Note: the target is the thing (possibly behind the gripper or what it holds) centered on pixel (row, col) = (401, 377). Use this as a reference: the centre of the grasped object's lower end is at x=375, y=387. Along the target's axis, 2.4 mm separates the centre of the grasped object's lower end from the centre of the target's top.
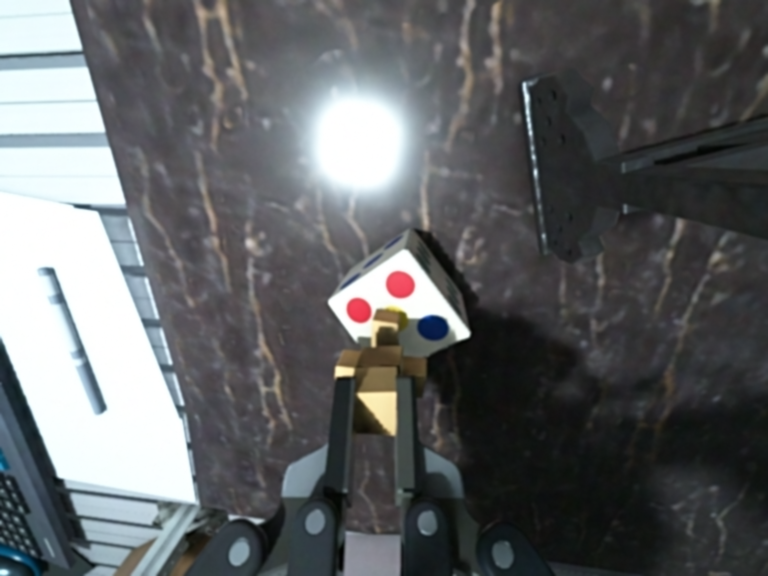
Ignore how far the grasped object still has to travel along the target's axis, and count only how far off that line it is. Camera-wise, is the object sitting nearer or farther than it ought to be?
nearer

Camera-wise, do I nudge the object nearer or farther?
farther

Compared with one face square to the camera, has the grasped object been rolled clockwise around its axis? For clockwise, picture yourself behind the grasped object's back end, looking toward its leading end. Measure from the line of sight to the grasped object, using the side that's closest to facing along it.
No

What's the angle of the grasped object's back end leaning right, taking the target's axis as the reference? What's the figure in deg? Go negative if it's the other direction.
7

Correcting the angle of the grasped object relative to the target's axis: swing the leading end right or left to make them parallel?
Right

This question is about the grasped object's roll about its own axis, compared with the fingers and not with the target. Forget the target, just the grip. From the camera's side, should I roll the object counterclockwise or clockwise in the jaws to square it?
clockwise

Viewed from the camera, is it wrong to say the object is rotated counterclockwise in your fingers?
No
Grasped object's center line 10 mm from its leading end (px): x=374, y=405
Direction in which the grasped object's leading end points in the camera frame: [0.01, -0.41, 0.91]
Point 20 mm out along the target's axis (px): x=369, y=439
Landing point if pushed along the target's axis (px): x=376, y=383
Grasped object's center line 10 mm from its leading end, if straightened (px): x=371, y=404
